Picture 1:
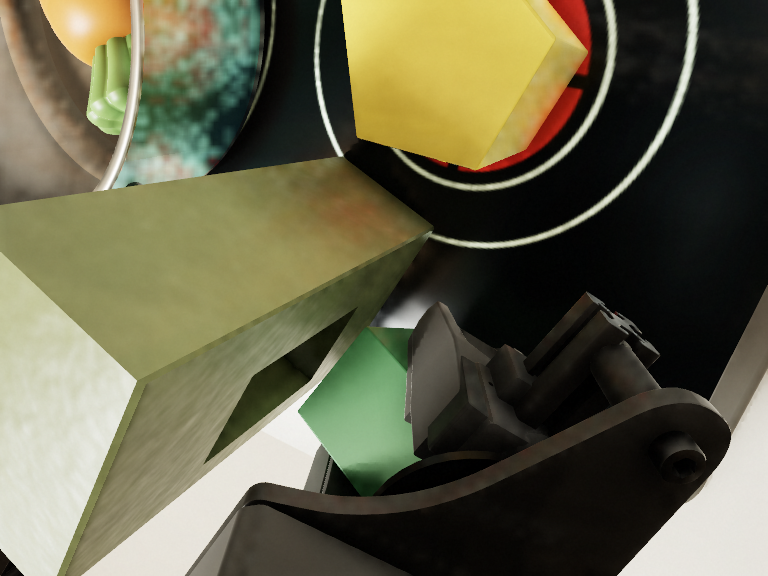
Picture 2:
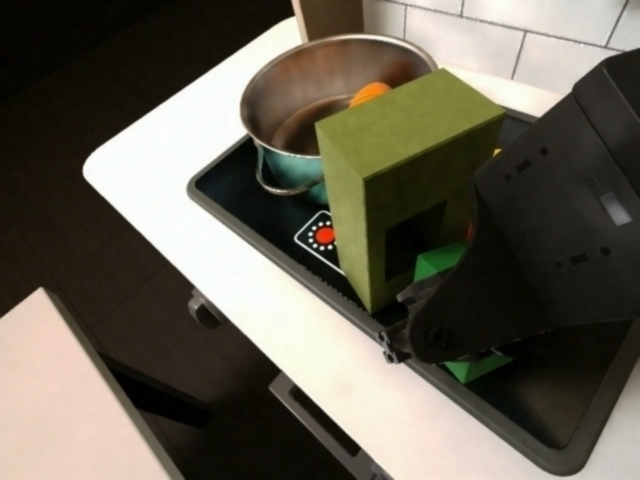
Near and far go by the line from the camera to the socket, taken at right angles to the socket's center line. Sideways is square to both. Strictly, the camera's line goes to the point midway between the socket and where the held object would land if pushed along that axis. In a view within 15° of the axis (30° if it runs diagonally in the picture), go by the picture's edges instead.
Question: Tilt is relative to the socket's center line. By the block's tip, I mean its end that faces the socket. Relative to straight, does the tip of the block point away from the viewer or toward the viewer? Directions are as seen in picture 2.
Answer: away
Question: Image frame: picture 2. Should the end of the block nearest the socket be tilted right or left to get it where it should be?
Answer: right
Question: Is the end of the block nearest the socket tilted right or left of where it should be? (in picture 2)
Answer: left
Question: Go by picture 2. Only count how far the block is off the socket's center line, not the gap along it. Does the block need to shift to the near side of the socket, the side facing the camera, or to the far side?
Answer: near
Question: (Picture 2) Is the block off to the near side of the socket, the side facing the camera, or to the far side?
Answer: far
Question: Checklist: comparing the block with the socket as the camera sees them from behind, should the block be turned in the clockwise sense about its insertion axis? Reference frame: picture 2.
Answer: No
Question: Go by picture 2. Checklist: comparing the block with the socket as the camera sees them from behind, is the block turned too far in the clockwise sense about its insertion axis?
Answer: Yes
